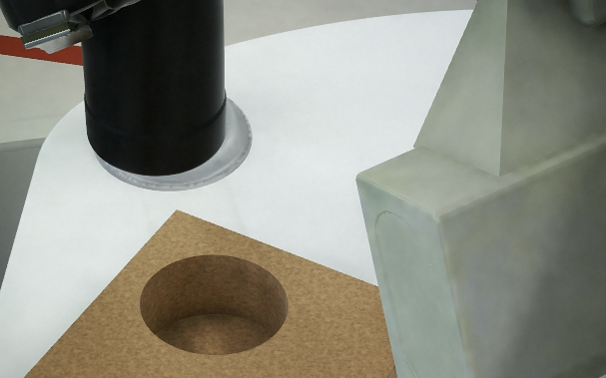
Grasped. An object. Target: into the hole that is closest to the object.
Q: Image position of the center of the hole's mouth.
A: (214, 303)

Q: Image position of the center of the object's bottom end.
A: (156, 136)

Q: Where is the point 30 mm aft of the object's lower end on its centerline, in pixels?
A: (152, 32)

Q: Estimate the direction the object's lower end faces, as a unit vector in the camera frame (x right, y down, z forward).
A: [0.00, 0.74, 0.67]

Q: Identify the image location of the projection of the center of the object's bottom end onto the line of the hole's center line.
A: (212, 193)

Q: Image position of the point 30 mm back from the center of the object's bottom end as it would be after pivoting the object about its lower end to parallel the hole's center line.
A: (153, 32)

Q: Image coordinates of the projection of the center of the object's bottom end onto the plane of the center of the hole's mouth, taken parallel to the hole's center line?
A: (160, 246)

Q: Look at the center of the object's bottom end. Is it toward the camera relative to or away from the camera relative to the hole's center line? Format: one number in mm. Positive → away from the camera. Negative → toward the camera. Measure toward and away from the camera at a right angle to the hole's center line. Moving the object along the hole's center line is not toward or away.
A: 21

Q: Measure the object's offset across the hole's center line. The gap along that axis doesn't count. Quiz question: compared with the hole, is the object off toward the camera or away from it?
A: Away from it

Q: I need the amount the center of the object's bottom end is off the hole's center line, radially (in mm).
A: 24 mm
